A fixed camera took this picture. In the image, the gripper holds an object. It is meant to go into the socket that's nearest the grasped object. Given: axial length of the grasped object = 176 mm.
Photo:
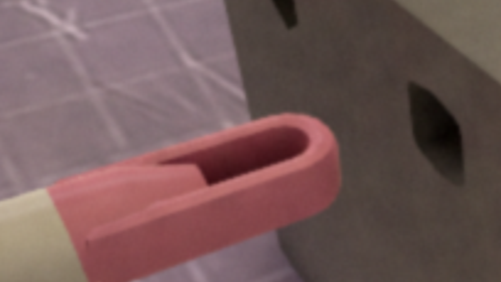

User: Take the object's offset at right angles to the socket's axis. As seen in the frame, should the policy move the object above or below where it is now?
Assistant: Below
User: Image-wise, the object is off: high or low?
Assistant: High
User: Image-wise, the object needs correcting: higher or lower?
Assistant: Lower
